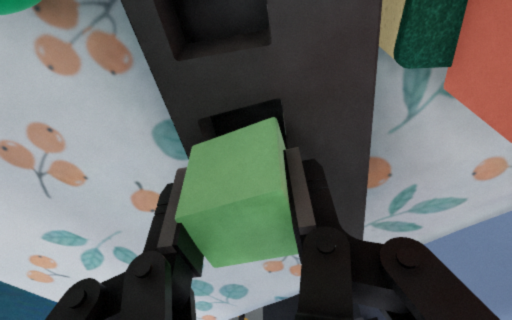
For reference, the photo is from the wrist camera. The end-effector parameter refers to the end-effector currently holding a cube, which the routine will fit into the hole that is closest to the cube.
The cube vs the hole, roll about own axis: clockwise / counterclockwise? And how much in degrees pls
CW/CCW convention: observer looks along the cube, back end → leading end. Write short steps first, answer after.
Across its leading end, its midline runs from [205, 170] to [286, 150]
Matched to the hole, that would run from [204, 167] to [287, 154]
So it's rolled about 6° counterclockwise
Answer: 6° counterclockwise
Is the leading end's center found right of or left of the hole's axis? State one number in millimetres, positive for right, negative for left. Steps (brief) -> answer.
Leading end at [245, 161], hole at [246, 141]
Gap along the axis ≈ 12.4 mm
Pushed straight in, it lands at [245, 144]
Its miss has a component of 0.4 px left
Scale that way ≈ 2.1 px/mm
Offset = 0.4 / 2.1 = 0.2 mm
Answer: -0.2
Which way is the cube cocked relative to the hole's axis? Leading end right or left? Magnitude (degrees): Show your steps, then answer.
Leading end at [245, 161]
30 mm back along its center line: [244, 215]
If it were straight, that would be at [243, 213]
The difference has a component of 1.5 px right
At about 2.77 px/mm, that's 1.5 / 2.77 = 0.5 mm
Its back end leans asin(0.5 / 30) = 1° that way, so its leading end points left
Answer: 1° left
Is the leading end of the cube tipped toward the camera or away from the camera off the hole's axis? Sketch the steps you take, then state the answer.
If it were straight, the cube would be seen about 39° from end-on
It's seen about 41° from end-on
Its back end leans 41 - 39 = 2° away from the camera, so its leading end points toward the camera
Answer: Toward
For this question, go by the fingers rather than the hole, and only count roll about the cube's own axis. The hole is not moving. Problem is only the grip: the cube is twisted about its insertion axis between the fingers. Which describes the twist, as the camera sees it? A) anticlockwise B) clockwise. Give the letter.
A
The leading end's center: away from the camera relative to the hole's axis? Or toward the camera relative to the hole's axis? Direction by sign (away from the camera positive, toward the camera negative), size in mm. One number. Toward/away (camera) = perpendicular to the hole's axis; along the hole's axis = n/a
1.8
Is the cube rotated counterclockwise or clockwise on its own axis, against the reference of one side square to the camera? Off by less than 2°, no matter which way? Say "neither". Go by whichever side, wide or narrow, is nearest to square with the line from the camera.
Counterclockwise
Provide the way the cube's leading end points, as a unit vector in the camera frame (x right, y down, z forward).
[-0.02, -0.66, 0.75]
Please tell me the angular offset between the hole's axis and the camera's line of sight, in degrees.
35
